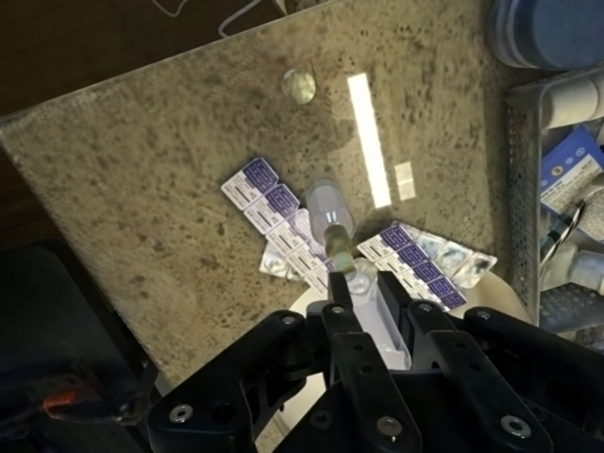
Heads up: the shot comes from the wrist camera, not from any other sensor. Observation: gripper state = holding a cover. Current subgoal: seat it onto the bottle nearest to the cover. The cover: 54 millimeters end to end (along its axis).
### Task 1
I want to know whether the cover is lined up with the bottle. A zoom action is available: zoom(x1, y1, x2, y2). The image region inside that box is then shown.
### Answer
zoom(290, 250, 420, 380)
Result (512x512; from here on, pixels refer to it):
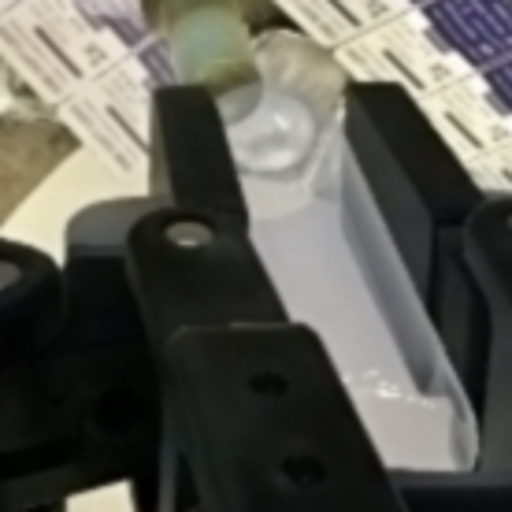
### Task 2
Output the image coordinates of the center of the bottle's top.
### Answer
(223, 96)
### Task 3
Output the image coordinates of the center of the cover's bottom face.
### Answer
(263, 151)
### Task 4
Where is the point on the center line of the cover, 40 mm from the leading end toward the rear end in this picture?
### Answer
(338, 355)
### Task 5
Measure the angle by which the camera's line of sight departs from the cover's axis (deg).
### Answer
33.1 degrees
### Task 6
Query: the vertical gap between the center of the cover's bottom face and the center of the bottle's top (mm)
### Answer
17.4 mm
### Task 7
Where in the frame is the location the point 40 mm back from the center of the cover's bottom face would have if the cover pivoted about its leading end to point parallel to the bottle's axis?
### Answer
(334, 381)
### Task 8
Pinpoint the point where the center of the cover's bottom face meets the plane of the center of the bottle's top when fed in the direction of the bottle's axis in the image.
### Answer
(241, 79)
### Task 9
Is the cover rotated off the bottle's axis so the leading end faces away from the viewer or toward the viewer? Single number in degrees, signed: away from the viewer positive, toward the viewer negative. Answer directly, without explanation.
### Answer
4.7
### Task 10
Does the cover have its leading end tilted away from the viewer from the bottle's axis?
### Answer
Yes
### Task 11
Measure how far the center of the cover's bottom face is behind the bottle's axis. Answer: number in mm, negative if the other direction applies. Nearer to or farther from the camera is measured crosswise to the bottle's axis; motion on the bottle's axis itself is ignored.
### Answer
-2.0
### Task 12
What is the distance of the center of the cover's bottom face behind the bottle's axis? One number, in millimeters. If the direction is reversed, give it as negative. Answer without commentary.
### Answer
-2.0
